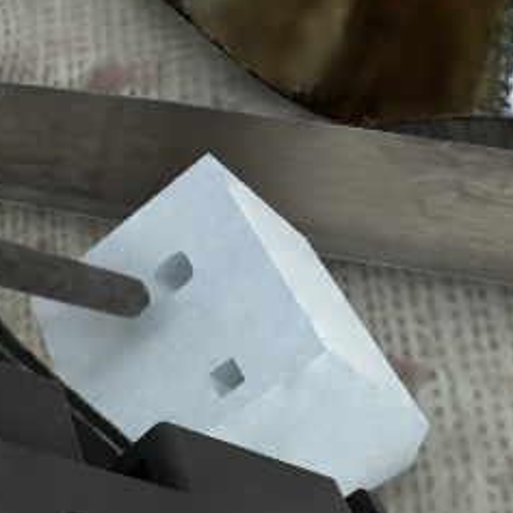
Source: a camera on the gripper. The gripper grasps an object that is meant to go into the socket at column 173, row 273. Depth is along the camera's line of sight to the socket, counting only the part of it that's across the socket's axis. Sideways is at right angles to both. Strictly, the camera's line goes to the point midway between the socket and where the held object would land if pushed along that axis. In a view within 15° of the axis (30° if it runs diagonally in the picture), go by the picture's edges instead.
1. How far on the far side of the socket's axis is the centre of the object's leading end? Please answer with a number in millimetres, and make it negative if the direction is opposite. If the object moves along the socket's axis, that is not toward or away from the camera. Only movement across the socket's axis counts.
-5.3

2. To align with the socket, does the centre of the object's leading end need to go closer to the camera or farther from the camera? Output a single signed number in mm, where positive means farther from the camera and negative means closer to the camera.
+5.3

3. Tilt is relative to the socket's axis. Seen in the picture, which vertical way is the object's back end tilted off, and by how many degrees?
Down, 12°

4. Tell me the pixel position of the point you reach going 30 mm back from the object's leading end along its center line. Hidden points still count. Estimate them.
(25, 269)

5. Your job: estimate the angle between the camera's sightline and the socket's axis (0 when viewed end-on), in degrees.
42°

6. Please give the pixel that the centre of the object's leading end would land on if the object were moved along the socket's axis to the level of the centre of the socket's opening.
(165, 318)

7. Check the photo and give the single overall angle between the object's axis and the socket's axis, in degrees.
12°
